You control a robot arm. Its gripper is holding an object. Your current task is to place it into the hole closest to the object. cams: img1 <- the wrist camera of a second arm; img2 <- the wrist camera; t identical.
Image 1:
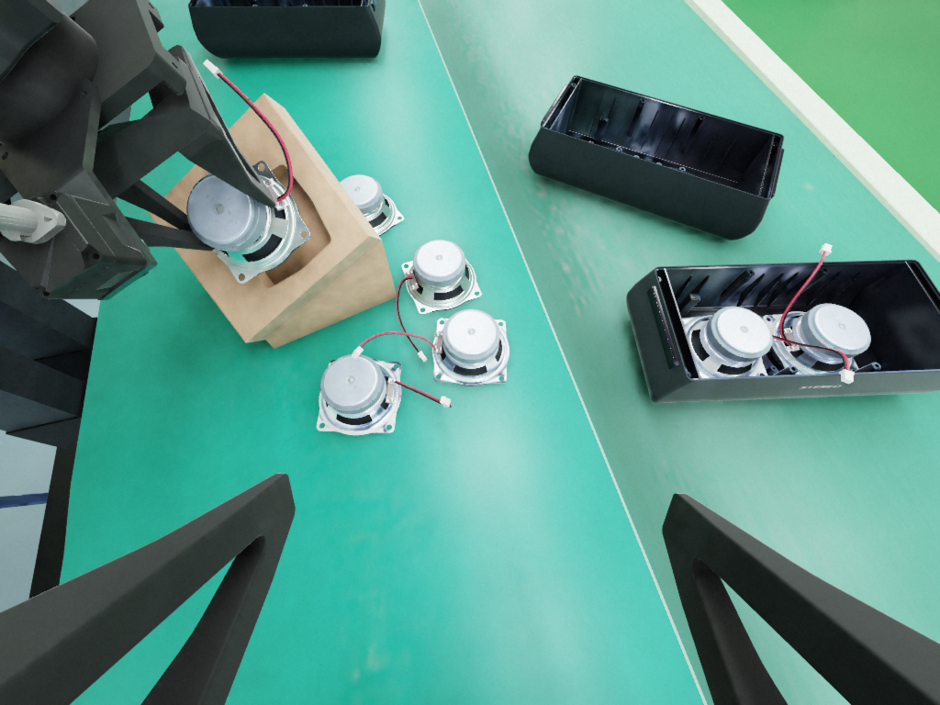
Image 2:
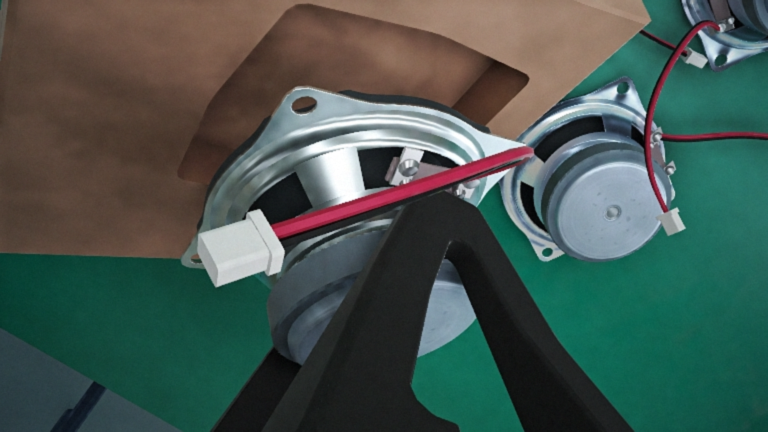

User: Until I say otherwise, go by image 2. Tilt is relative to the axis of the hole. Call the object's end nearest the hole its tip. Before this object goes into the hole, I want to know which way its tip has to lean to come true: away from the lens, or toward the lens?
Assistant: Toward the lens

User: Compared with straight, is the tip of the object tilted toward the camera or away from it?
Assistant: The tip is tilted 6° away from the camera.

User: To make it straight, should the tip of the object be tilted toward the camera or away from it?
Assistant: The tip should be tilted 6° toward the camera.

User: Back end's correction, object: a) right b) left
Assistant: b

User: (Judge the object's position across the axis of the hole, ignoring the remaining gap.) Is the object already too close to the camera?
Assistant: No

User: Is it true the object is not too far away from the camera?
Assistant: No

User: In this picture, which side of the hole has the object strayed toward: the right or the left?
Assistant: It has strayed toward the left.

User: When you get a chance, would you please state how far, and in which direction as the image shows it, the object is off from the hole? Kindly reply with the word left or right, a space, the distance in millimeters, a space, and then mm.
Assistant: left 3 mm

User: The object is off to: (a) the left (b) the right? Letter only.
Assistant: a
